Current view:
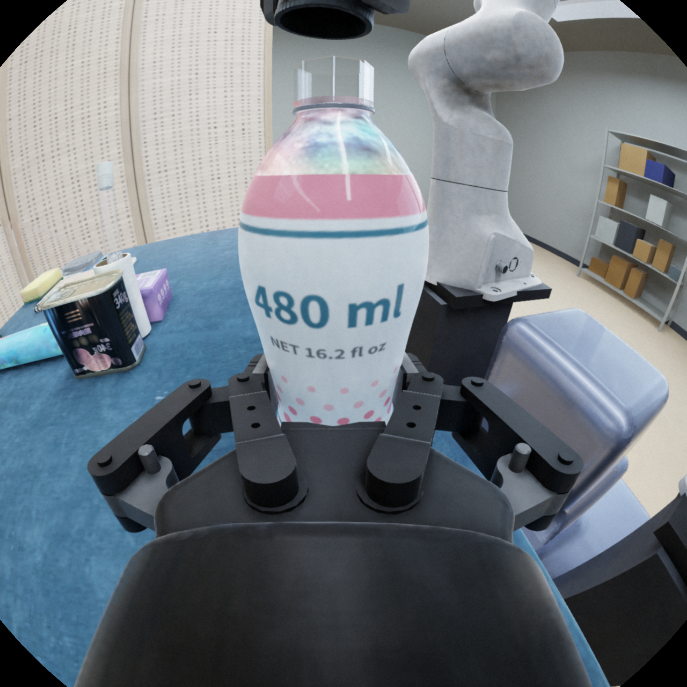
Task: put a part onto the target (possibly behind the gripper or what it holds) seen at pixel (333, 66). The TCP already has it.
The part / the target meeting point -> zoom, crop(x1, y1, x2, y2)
crop(220, 0, 390, 170)
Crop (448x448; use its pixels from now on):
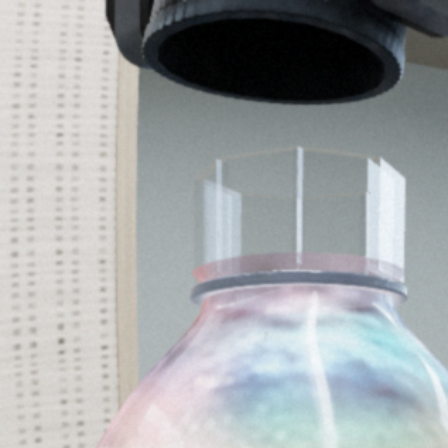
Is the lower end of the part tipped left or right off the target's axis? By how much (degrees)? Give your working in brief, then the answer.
Lower end at (271, 63)
10 mm back along its center line: (283, 2)
If it were straight, that would be at (272, 2)
The difference has a component of 10.1 px right
At about 8.37 px/mm, that's 10.1 / 8.37 = 1.2 mm
Its top leans asin(1.2 / 10) = 7° that way, so its lower end points left
Answer: Left, 7°
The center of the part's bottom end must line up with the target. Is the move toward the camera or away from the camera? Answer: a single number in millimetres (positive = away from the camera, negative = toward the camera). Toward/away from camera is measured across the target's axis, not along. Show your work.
Lower end at (271, 63), target at (299, 175)
Gap along the axis ≈ 15.4 mm
Pushed straight on, it lands at (269, 166)
Its miss has a component of 9.0 px toward the camera
Scale that way ≈ 2.14 px/mm
Offset = 9.0 / 2.14 = 4.2 mm
Answer: 4.2
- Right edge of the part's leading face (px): (401, 79)
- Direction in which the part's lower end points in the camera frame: [-0.13, 0.81, 0.57]
